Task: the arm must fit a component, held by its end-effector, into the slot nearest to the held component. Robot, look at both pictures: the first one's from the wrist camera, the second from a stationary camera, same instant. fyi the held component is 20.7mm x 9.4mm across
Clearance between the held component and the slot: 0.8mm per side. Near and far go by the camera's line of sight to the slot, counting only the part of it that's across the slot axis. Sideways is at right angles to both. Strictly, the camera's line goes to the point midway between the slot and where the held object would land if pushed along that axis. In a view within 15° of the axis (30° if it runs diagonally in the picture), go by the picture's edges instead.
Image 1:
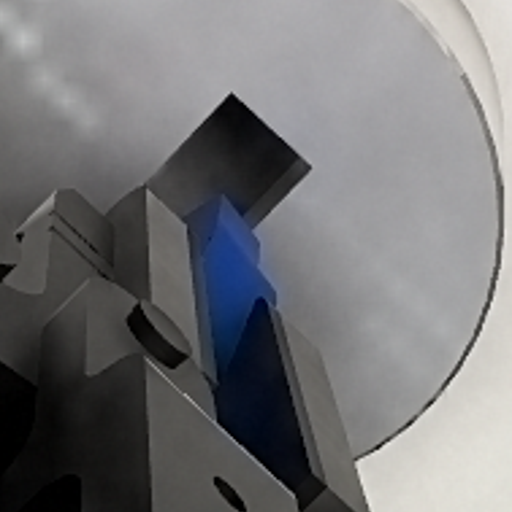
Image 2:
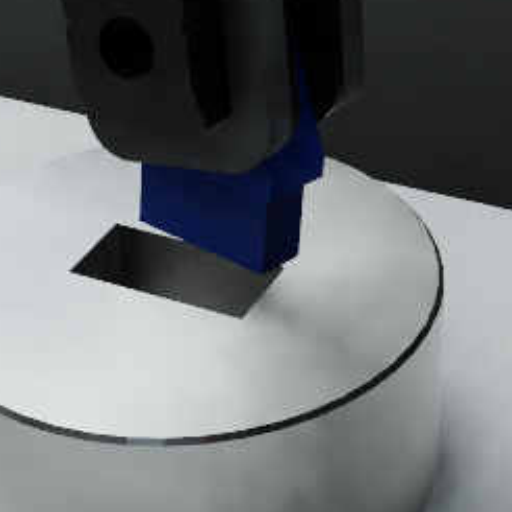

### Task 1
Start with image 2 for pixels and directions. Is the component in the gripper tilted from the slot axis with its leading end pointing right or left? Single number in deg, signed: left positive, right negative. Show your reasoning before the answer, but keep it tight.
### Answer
Leading end at [217, 237]
10 mm back along its center line: [222, 156]
If it were straight, that would be at [214, 161]
The difference has a component of 8.5 px right
At about 9.18 px/mm, that's 8.5 / 9.18 = 0.9 mm
Its tail end leans asin(0.9 / 10) = 5° that way, so its leading end points left
Answer: 5
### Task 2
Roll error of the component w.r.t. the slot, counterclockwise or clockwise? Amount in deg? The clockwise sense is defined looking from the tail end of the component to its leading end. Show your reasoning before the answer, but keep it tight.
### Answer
Across its leading end, its midline runs from [157, 211] to [280, 265]
Matched to the slot, that would run from [147, 218] to [290, 258]
So it's rolled about 13° clockwise
Answer: clockwise, 13°
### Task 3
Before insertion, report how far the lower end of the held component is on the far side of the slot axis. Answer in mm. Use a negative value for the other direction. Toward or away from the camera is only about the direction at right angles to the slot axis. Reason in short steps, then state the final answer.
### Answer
Image 2: leading end at [217, 237], slot at [176, 269]
Image 1: leading end at [167, 264], slot at [198, 206]
Let g be the gap along the axis, d the offset away from image 2's camera, and s the offset to the right in image 2
s ≈ 4.9 mm
In image 2 it looks 3.2 mm out along the axis: 0.82 g + 0.57 d - 0.01 s = 3.2
In image 1 it looks -0.2 mm across the axis (right is positive): 0.97 d + 0.23 s = -0.2
Solving: g = 4.9 mm, d = -1.4 mm
Answer: -1.4
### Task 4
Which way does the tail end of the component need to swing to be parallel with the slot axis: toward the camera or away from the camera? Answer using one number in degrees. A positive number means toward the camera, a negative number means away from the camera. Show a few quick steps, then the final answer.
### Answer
If it were straight, the component would be seen about 56° from end-on
It's seen about 63° from end-on
Its tail end leans 63 - 56 = 7° away from the camera, so its leading end points toward the camera
Answer: 7
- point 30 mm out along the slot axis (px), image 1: [144, 316]
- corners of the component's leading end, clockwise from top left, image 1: [75, 286], [222, 192], [260, 243], [114, 335]
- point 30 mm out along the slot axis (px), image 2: [161, 32]
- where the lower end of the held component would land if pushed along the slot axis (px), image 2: [219, 273]
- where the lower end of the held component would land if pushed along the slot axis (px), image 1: [175, 248]
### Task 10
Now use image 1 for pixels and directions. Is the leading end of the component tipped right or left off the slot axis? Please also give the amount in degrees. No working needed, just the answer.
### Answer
left, 7°
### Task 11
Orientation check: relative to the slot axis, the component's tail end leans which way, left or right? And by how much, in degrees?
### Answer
right, 7°
